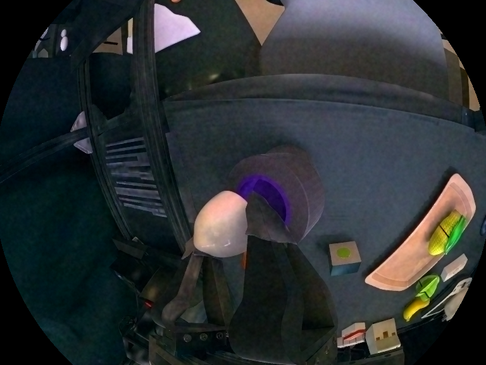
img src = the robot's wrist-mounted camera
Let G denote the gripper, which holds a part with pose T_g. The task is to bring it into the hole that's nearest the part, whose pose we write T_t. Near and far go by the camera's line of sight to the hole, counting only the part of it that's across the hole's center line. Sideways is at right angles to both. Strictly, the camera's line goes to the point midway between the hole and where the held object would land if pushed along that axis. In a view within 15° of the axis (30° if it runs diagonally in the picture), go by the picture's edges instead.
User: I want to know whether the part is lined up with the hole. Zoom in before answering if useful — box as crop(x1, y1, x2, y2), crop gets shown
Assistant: crop(130, 110, 300, 280)
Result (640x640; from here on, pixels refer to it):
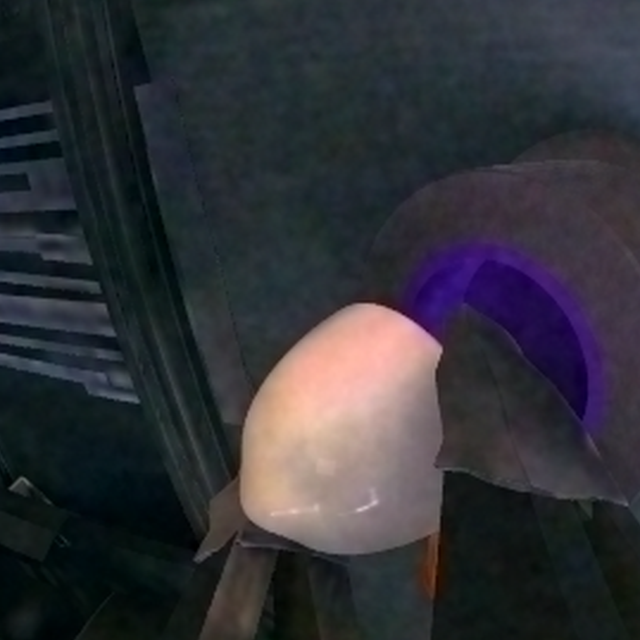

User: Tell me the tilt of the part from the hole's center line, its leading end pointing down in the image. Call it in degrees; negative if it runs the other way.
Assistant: -6

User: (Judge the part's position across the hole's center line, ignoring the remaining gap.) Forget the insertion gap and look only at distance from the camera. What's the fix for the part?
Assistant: Move it toward the camera.

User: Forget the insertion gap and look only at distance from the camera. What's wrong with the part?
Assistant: Too far from the camera.

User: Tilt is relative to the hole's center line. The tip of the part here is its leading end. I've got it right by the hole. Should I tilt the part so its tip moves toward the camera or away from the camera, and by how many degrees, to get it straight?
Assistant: Tip away from the camera, 8°

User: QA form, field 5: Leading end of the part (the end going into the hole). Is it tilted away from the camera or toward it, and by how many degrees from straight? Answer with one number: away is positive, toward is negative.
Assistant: -8°

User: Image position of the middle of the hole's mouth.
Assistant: (489, 367)

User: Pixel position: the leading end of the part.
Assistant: (405, 410)

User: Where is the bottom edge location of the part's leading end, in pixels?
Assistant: (466, 508)

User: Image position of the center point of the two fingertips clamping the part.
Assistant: (380, 371)

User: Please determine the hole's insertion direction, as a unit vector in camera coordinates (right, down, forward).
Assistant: [0.66, -0.19, 0.73]

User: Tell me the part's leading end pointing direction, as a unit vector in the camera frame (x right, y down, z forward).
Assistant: [0.69, -0.34, 0.64]

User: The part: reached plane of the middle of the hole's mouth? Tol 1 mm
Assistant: No

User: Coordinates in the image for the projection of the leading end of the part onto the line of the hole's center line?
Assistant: (421, 401)

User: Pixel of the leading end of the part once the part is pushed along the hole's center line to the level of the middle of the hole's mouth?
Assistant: (472, 376)

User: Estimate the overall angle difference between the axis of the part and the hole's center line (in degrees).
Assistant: 10°
